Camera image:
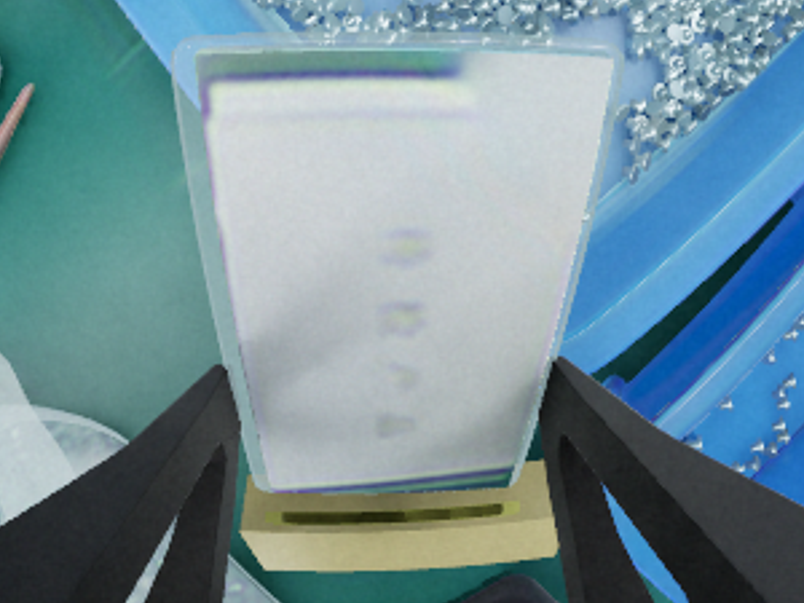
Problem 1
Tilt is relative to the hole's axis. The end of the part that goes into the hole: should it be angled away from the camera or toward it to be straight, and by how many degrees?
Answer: Away from the camera, 2°

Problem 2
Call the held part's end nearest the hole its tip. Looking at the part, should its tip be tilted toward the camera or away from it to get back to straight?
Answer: away

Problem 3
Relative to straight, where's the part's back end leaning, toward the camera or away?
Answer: It's leaning away from the camera.

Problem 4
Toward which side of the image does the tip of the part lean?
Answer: Left

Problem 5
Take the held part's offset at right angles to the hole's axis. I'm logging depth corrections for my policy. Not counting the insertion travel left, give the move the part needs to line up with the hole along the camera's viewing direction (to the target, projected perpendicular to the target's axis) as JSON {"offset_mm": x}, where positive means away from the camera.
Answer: {"offset_mm": 6.7}

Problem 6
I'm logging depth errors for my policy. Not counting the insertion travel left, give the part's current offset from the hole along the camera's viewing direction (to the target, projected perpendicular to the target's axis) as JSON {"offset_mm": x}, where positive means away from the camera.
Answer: {"offset_mm": -6.7}

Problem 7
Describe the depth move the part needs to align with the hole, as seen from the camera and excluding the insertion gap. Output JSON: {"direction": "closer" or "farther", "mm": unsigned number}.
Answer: {"direction": "farther", "mm": 6.7}
